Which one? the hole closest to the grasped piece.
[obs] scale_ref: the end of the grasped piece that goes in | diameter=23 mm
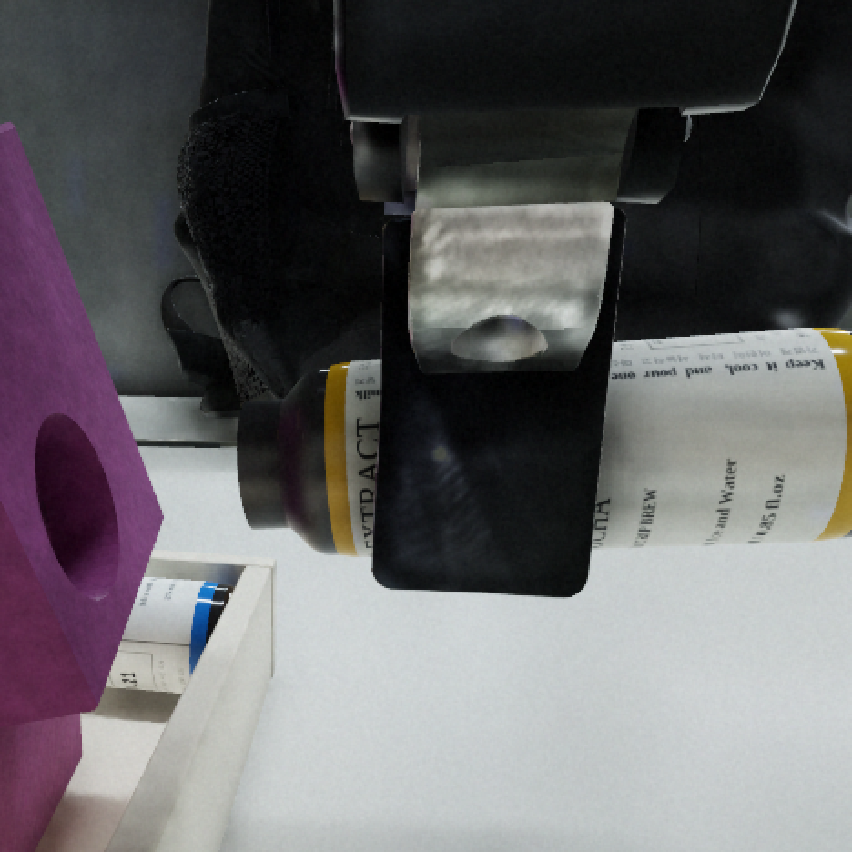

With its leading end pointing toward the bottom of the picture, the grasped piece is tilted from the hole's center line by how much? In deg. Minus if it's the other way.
-9.4
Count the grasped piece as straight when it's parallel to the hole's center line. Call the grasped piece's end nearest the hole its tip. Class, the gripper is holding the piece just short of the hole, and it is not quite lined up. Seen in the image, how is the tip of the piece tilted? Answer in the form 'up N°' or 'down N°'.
up 9.4°
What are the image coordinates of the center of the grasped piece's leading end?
(251, 466)
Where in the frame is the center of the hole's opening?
(80, 506)
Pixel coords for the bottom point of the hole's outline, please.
(103, 598)
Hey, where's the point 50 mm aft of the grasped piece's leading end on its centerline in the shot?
(677, 442)
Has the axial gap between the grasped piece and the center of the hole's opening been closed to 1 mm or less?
No
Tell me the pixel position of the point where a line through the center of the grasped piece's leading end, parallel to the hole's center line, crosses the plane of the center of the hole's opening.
(80, 505)
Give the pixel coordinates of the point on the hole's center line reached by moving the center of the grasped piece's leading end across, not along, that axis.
(251, 467)
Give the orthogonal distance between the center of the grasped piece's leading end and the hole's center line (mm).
0 mm
